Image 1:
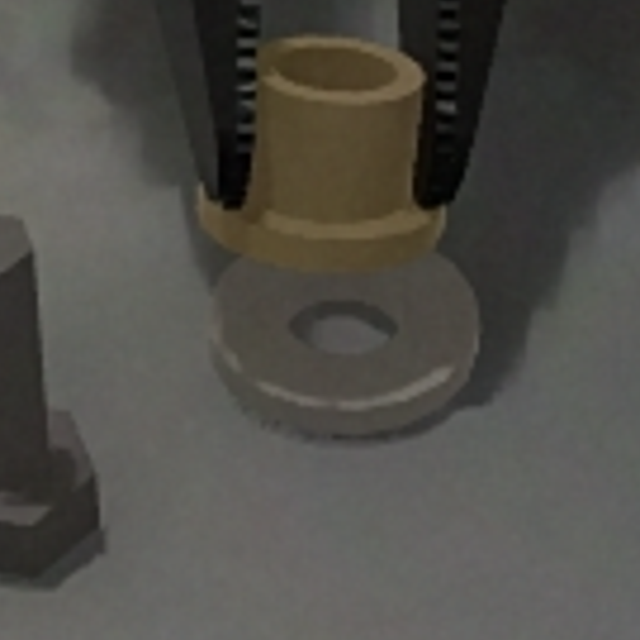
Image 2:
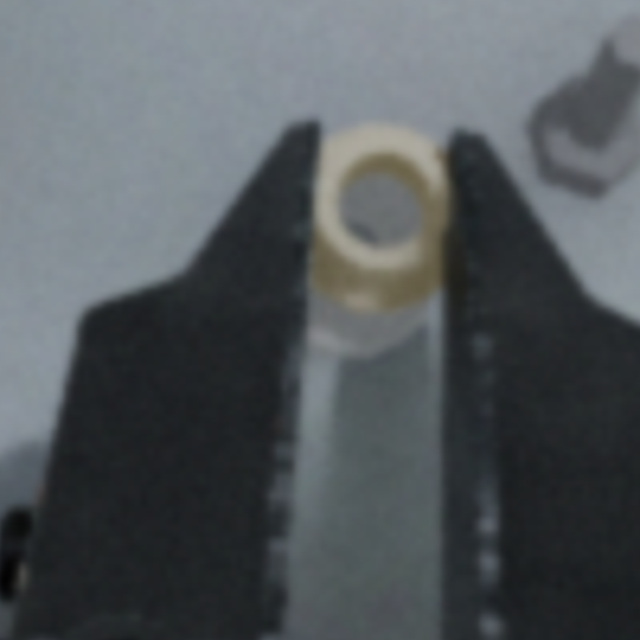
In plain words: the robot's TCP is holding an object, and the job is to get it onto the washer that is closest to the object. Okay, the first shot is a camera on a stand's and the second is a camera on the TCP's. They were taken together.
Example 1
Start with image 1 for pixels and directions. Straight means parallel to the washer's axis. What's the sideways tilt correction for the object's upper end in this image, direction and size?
Left, 3°
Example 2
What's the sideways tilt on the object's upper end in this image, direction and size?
Right, 3°
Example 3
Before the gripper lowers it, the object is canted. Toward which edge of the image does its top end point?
Right
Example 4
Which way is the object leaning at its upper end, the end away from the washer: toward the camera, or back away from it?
Back away from it
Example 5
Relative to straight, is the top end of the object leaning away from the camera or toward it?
It leans 15 degrees away from the camera.
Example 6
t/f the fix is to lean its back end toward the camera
true
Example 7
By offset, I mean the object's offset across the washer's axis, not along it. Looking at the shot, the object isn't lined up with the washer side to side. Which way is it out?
Left
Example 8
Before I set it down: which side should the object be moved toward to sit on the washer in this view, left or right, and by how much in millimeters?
Right, 2 millimeters
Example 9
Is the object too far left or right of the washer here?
left
